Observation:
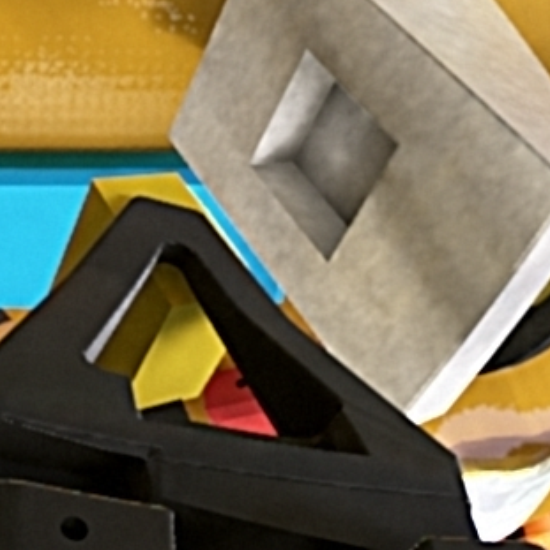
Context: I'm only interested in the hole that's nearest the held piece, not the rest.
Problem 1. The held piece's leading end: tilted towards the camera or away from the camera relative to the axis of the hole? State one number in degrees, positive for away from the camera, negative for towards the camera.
0
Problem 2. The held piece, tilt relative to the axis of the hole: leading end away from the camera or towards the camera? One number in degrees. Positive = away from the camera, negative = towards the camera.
0
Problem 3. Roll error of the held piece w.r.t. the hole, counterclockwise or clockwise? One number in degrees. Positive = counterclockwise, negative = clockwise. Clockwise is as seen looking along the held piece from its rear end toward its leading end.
-1
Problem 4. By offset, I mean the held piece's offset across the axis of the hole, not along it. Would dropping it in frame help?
No
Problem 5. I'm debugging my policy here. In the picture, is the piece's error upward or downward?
Downward
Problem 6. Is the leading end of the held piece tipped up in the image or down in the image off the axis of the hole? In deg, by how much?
0 degrees
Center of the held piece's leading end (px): (205, 283)
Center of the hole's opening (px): (317, 155)
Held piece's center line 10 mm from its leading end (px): (164, 289)
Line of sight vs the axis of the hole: 46 degrees
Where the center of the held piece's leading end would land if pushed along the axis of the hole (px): (325, 262)
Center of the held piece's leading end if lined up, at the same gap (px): (196, 164)
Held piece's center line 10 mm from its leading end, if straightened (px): (164, 289)
